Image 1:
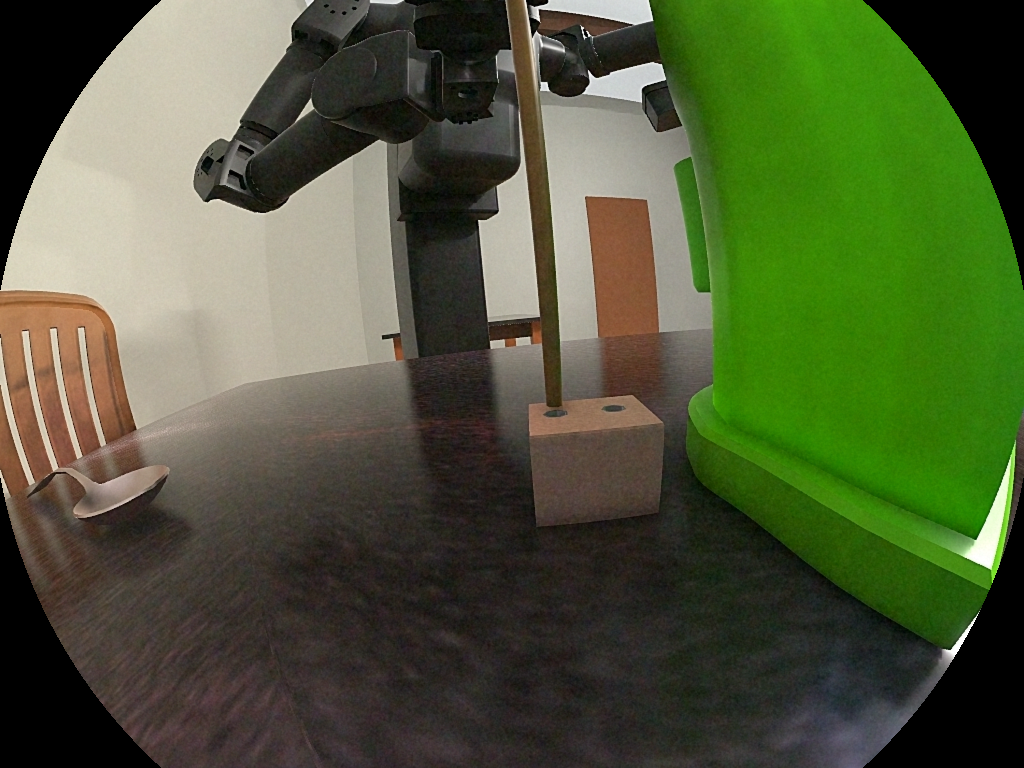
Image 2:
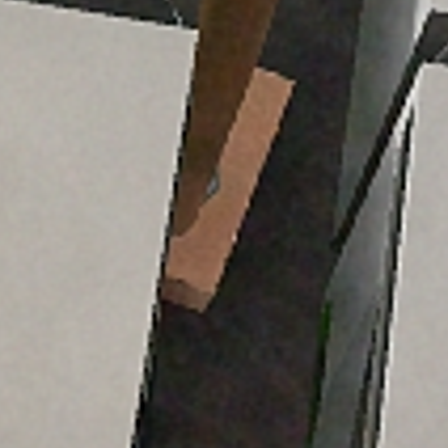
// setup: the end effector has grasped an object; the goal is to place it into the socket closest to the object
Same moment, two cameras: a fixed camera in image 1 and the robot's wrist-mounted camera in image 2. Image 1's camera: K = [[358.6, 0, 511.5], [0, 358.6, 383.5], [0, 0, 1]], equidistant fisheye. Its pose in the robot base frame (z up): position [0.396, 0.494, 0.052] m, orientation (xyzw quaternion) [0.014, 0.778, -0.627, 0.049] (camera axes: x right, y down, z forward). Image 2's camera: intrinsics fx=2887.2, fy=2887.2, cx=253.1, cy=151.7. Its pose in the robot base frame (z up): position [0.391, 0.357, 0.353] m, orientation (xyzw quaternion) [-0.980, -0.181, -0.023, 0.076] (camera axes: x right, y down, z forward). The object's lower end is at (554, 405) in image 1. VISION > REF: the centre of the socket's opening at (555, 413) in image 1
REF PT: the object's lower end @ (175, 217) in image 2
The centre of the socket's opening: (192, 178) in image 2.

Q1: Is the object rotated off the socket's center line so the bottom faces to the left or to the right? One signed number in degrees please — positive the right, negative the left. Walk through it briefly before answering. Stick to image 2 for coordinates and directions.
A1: Bottom at (175, 217)
50 mm back along its center line: (191, 153)
If it were straight, that would be at (199, 156)
The difference has a component of 8.3 px to the left
At about 10.25 px/mm, that's 8.3 / 10.25 = 0.8 mm
Its back end leans asin(0.8 / 50) = 1° that way, so its bottom points to the right
So: +1
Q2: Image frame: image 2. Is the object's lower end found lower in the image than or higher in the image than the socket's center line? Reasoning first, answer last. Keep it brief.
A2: Bottom at (175, 217), socket at (192, 178)
Gap along the axis ≈ 0.9 mm
Pushed straight in, it lands at (175, 218)
Its miss has a component of 40.5 px toward the bottom of the picture
Scale that way ≈ 8.63 px/mm
Offset = 40.5 / 8.63 = 4.7 mm
So: Lower
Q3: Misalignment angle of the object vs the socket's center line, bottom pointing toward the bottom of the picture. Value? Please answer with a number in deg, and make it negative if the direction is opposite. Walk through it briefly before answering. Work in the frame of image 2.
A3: Bottom at (175, 217)
50 mm back along its center line: (191, 153)
If it were straight, that would be at (199, 156)
The difference has a component of 3.3 px toward the top of the picture
At about 10.16 px/mm, that's 3.3 / 10.16 = 0.3 mm
Its back end leans asin(0.3 / 50) = 0° that way
So: 0
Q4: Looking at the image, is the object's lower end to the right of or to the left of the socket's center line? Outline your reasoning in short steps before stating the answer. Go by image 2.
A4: Bottom at (175, 217), socket at (192, 178)
Gap along the axis ≈ 0.9 mm
Pushed straight in, it lands at (175, 218)
Its miss has a component of 17.1 px to the left
Scale that way ≈ 8.69 px/mm
Offset = 17.1 / 8.69 = 2.0 mm
So: Left
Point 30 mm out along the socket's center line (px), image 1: (546, 297)
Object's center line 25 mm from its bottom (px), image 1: (549, 313)
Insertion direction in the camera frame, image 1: [0.09, 0.97, 0.21]
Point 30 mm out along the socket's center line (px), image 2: (207, 140)
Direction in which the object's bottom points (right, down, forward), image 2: [-0.06, 0.15, 0.99]
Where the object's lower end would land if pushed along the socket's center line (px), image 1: (554, 408)
